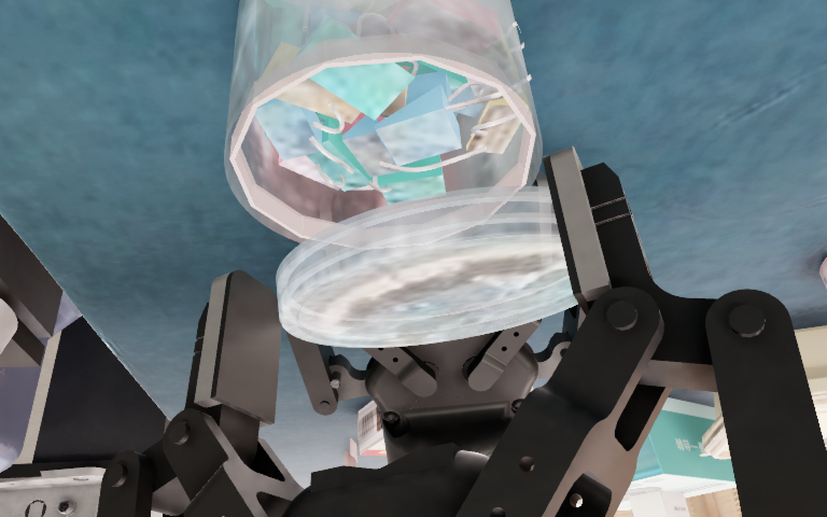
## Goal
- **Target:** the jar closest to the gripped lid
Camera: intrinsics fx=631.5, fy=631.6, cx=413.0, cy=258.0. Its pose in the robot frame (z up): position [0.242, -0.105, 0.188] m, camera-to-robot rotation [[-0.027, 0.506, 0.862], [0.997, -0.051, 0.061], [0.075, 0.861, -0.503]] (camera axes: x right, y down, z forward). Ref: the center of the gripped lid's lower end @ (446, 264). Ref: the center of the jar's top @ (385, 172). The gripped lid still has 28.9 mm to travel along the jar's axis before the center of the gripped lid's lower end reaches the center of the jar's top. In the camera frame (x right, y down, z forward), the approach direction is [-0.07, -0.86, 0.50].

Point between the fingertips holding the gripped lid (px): (392, 217)
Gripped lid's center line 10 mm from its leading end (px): (451, 296)
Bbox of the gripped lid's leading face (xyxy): [275, 186, 615, 315]
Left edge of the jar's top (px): (238, 185)
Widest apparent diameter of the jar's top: 301 px
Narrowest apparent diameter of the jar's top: 191 px
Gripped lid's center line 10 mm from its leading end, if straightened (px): (449, 294)
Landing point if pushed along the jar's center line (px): (437, 188)
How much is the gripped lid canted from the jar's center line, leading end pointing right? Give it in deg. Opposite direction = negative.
-4
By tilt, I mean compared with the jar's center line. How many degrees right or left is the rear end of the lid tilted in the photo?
4° right.
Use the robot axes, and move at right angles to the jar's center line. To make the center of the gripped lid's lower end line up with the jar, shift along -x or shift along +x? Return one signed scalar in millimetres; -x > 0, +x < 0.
9.7
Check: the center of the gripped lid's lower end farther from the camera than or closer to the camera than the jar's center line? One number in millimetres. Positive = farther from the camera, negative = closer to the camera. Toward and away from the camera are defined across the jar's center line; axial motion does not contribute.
11.0
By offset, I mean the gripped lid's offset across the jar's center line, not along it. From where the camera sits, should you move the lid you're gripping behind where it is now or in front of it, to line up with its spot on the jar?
In front
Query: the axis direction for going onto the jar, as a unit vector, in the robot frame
[0.00, 0.00, -1.00]
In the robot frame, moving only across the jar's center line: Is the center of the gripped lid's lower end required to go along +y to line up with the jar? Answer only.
No
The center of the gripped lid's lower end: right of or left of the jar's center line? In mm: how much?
15.8 mm right
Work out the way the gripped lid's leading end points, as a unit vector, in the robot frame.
[-0.17, -0.08, -0.98]
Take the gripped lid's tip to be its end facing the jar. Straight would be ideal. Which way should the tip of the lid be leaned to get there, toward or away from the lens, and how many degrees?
Away from the lens, 10°
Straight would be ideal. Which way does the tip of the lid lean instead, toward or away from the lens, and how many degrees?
Toward the lens, 10°
